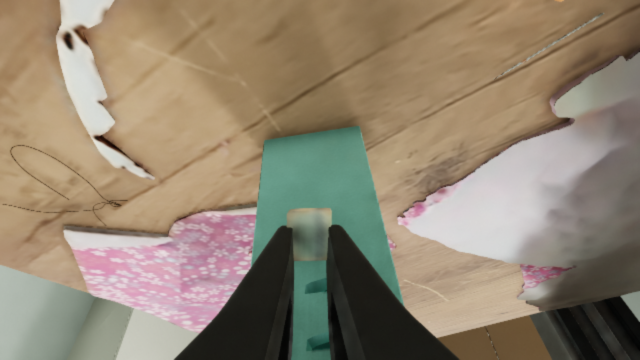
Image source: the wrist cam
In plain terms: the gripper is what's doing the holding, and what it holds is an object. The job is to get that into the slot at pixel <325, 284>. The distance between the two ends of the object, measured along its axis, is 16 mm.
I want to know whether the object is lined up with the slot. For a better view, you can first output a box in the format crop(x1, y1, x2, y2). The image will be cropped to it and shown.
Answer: crop(210, 160, 410, 360)
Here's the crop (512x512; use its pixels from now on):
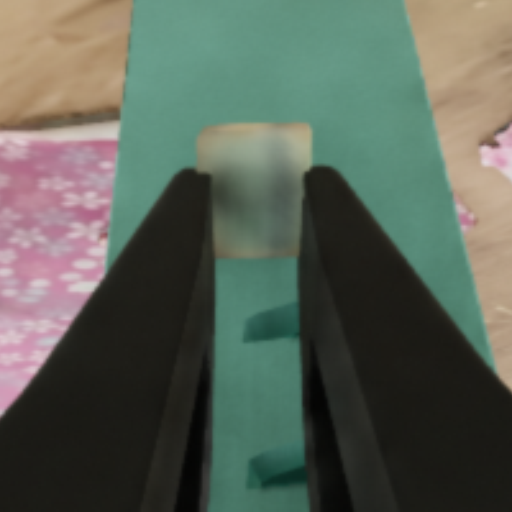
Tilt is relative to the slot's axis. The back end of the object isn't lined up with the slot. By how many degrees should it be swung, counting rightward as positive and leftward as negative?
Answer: -12.5°
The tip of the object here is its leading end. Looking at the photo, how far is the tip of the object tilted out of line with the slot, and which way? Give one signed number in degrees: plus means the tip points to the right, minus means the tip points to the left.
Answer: -12.5°
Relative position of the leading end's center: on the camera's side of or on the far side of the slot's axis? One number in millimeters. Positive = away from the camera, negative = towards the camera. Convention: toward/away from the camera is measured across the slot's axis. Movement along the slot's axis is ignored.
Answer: -9.5
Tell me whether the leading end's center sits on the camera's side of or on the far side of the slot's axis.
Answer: Camera's side
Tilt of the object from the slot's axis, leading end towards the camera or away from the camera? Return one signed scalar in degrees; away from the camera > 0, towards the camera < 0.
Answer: -10.1
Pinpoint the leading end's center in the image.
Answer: [253, 253]
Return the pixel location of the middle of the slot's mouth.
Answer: [294, 319]
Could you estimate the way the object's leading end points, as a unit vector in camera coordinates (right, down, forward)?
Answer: [-0.02, 0.84, 0.55]
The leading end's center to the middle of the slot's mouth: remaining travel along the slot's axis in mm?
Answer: 35.4 mm
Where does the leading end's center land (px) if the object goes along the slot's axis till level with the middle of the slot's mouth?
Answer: [299, 391]
